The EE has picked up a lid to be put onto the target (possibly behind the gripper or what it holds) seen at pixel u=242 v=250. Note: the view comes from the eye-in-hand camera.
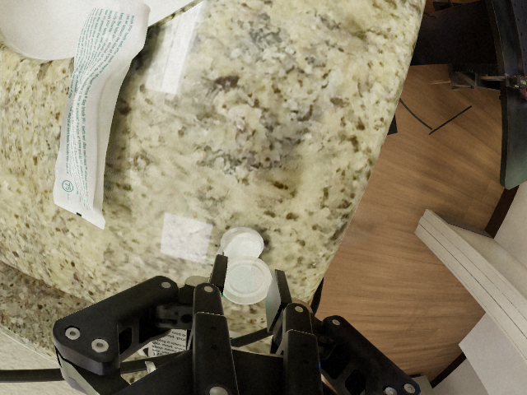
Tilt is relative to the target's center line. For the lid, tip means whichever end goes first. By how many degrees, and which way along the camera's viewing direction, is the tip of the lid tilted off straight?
10° away from the camera
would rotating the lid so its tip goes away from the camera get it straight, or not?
no
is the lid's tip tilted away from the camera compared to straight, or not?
yes
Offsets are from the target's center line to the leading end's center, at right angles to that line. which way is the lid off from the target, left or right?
right
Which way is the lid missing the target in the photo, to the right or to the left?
It's missing it to the right.
